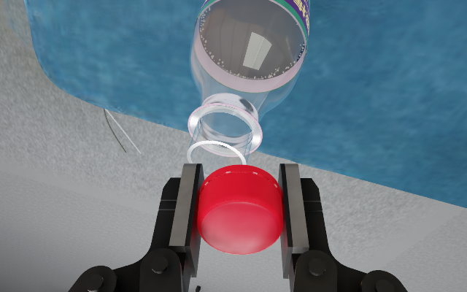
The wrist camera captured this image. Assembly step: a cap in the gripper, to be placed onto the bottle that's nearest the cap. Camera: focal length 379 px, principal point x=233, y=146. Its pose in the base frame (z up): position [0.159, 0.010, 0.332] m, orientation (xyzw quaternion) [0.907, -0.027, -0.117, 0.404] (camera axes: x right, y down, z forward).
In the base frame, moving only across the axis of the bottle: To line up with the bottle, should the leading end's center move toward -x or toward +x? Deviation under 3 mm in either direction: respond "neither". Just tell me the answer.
-x

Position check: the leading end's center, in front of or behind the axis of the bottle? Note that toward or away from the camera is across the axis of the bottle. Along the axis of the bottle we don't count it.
in front

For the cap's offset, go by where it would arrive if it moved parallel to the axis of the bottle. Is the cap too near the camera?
Yes

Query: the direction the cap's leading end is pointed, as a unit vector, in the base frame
[-0.19, -0.19, -0.96]

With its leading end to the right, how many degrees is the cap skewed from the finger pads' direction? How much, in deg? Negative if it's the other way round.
-1

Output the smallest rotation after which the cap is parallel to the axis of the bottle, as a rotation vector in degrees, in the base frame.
[11, -11, 0]

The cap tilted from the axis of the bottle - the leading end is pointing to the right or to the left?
left

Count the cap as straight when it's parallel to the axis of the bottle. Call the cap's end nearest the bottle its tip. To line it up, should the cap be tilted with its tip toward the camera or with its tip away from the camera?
Tilt it 14° with its tip toward the camera.

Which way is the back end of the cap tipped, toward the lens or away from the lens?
Toward the lens
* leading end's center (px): x=240, y=195
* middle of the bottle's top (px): x=216, y=161
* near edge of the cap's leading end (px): x=247, y=164
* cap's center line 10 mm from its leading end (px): x=240, y=215
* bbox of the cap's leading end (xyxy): [199, 164, 280, 222]
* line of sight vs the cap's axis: 44°
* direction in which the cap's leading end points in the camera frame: [0.02, -0.60, 0.80]
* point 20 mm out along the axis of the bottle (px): x=204, y=202
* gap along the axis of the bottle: 14.4 mm
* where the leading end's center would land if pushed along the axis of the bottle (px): x=246, y=166
